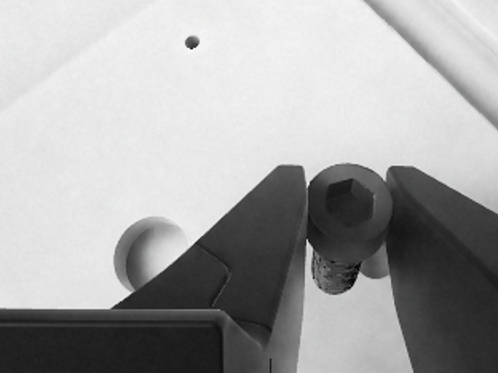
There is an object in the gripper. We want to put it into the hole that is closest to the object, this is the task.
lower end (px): [334, 271]
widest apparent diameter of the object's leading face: 48 px
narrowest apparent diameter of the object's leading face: 45 px
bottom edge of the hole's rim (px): [377, 278]
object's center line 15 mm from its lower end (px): [341, 237]
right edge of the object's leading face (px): [357, 272]
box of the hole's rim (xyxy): [355, 235, 397, 278]
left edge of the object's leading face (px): [310, 270]
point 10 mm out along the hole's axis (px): [374, 247]
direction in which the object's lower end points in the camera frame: [-0.04, 0.60, 0.80]
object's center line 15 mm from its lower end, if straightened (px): [326, 255]
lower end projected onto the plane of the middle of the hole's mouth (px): [344, 290]

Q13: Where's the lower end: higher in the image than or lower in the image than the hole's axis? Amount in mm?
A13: 6.8 mm lower

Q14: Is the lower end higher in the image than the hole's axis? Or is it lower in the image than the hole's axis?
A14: lower

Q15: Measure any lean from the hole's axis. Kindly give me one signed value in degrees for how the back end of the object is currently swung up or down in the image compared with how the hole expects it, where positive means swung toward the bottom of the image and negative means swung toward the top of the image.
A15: -11°

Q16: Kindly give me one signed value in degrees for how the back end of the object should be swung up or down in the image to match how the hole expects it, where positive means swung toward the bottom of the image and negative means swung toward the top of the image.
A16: +11°

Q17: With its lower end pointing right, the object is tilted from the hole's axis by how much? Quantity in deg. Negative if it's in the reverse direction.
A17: -10

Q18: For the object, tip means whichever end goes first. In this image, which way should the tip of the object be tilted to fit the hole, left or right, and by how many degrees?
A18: Right, 10 degrees
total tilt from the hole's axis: 15 deg
